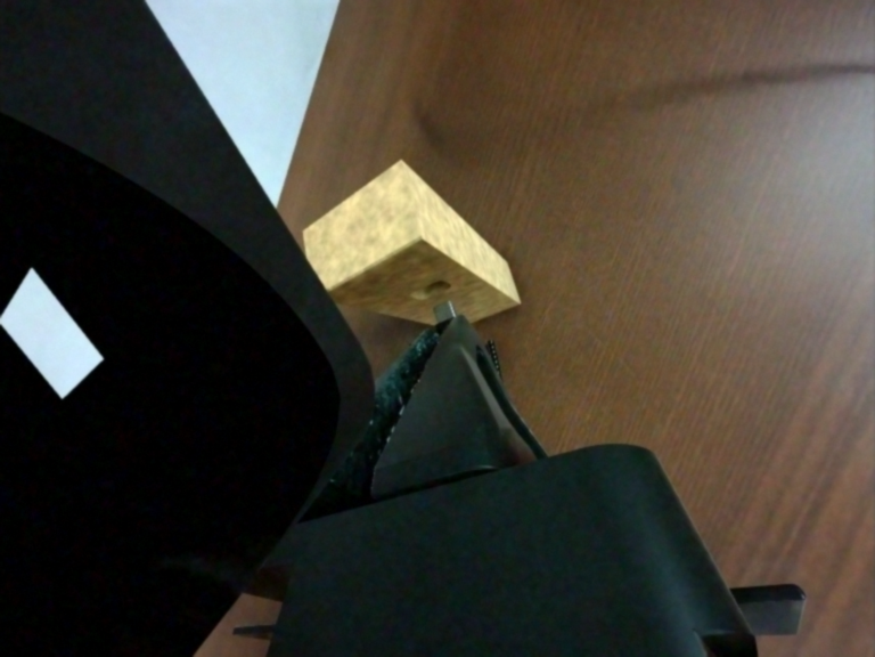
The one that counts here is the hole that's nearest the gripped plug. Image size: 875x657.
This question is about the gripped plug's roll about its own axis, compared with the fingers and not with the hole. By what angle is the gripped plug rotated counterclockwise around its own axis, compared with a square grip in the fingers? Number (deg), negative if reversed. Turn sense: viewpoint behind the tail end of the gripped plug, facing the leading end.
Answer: -15
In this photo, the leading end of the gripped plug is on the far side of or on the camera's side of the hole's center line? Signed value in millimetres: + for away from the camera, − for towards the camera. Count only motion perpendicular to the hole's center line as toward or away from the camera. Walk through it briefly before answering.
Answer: Leading end at (441, 304), hole at (430, 290)
Gap along the axis ≈ 7.2 mm
Pushed straight in, it lands at (437, 288)
Its miss has a component of 0.4 px towards the camera
Scale that way ≈ 0.91 px/mm
Offset = 0.4 / 0.91 = 0.4 mm
Answer: -0.4
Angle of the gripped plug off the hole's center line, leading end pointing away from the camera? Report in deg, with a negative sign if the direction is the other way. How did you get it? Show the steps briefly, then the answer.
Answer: If it were straight, the gripped plug would be seen about 71° from end-on
It's seen about 69° from end-on
Its tail end leans 71 - 69 = 2° towards the camera, so its leading end points away from the camera
Answer: 2
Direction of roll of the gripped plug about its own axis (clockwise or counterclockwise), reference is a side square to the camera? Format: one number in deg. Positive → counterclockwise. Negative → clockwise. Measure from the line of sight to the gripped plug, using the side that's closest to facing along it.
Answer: 7
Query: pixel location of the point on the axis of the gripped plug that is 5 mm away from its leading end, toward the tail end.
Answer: (445, 315)
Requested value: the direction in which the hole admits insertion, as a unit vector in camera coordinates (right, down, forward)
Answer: [-0.24, -0.94, 0.25]
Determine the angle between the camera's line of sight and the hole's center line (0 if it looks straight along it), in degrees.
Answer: 68
